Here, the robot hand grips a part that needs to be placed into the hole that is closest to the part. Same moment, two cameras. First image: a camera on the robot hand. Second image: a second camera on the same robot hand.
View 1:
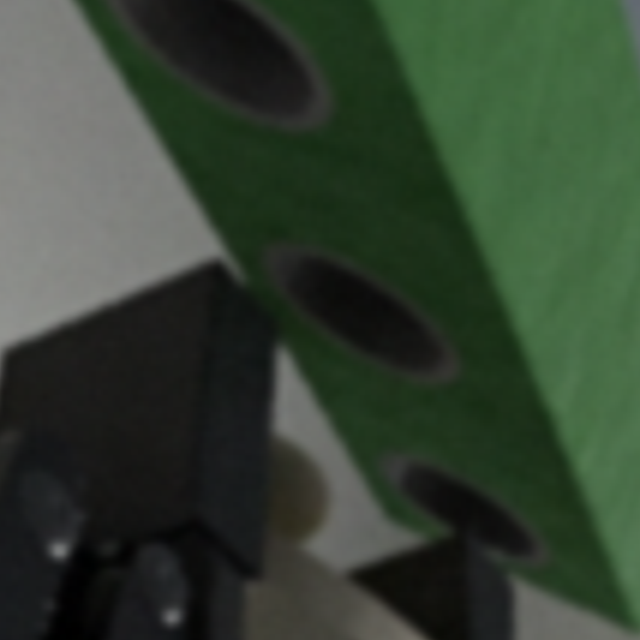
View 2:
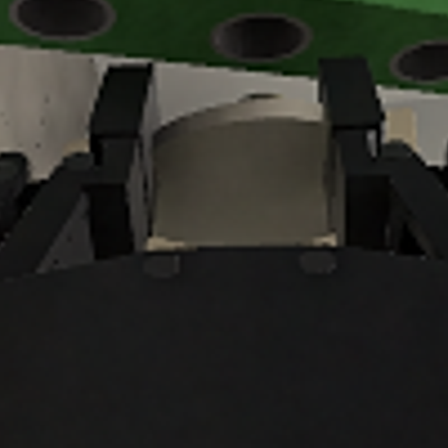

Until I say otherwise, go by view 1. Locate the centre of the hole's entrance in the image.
(360, 314)
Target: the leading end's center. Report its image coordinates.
(274, 442)
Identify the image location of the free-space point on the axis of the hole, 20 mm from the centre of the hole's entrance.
(217, 530)
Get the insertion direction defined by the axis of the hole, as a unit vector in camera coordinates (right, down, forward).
[0.55, -0.78, 0.29]
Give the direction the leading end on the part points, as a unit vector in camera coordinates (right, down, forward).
[0.49, -0.79, 0.37]
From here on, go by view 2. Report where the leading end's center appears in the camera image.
(262, 102)
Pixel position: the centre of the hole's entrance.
(260, 38)
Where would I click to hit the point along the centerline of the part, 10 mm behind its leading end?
(264, 156)
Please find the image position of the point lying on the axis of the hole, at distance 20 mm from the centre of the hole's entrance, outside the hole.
(265, 147)
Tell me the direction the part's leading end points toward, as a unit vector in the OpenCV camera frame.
[-0.03, -0.88, 0.47]
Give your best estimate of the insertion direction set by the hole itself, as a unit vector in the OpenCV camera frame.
[-0.03, -0.92, 0.38]
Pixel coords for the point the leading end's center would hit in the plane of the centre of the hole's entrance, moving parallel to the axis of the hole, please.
(259, 38)
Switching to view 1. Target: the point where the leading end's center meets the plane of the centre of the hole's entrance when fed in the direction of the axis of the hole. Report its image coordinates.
(358, 313)
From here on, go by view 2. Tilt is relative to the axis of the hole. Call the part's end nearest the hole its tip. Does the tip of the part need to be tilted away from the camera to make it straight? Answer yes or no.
no
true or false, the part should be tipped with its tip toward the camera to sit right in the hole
true
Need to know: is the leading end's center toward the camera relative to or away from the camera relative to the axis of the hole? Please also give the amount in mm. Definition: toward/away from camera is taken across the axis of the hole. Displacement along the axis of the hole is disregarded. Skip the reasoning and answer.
0.0 mm
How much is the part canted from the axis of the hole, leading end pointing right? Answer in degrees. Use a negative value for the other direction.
0
